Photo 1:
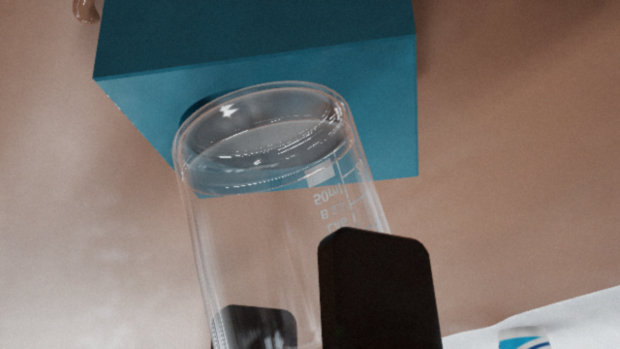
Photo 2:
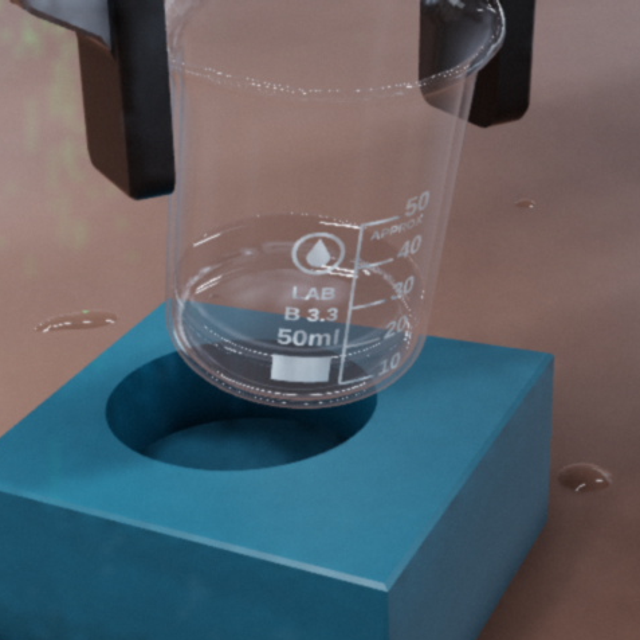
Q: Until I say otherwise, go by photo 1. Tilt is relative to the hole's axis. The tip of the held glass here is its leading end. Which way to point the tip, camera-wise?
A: Away from the camera.
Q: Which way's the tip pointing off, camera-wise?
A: Toward the camera.
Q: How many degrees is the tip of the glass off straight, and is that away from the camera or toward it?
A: 5°, toward the camera
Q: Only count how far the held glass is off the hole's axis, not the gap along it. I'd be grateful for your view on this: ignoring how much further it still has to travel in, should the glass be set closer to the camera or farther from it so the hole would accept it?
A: farther
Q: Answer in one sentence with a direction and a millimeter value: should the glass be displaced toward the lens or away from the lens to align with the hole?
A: It should be displaced 15.5 mm away from the lens.
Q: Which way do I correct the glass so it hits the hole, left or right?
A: right
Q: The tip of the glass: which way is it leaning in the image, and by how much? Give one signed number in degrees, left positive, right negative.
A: 14°
